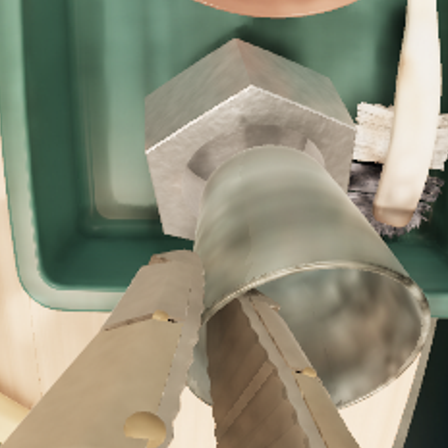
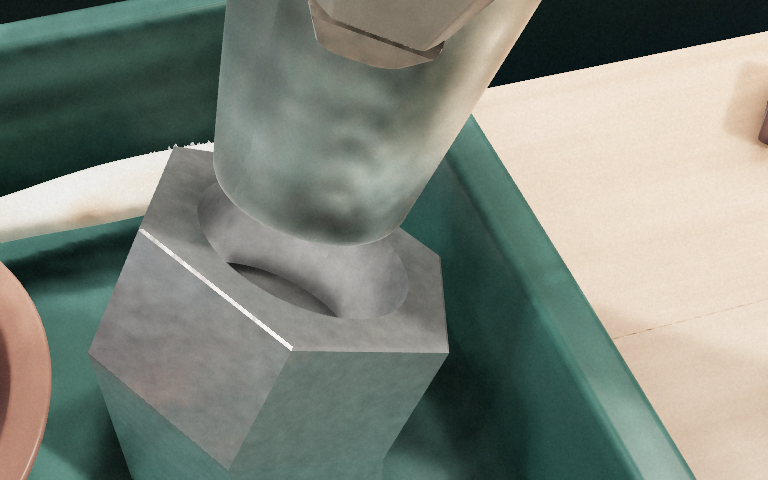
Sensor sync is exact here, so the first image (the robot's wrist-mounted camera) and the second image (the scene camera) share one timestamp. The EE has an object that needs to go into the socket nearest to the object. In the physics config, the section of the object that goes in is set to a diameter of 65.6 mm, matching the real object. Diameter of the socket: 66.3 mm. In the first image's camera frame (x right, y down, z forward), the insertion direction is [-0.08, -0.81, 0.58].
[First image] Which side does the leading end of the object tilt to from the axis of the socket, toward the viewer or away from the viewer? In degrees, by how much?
Away, 8°

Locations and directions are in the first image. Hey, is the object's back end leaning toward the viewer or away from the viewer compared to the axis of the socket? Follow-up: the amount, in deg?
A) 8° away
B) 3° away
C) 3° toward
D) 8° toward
D

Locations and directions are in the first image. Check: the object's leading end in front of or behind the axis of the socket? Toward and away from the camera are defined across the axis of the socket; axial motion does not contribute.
In front

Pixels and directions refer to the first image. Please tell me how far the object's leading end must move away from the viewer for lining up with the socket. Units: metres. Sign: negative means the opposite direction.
0.006

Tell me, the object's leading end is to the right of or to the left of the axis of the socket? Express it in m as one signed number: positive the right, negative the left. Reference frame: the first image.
0.003
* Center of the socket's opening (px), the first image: (254, 183)
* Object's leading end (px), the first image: (266, 200)
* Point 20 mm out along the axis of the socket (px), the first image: (262, 215)
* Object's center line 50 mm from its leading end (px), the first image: (290, 285)
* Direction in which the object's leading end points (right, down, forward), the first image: [-0.06, -0.72, 0.69]
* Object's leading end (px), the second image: (309, 188)
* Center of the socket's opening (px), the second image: (306, 243)
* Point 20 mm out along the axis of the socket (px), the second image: (334, 187)
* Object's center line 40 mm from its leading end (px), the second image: (352, 61)
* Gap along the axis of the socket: 0.017 m
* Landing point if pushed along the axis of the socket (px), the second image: (285, 237)
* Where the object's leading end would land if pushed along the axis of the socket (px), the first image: (259, 173)

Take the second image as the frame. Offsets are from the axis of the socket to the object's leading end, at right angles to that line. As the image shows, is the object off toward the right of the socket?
No

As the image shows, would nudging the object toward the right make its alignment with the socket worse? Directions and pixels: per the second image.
No

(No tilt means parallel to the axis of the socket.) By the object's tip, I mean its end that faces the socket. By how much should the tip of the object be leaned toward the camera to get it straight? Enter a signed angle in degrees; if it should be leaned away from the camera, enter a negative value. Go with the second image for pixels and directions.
5°

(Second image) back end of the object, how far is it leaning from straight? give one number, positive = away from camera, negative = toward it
-5°
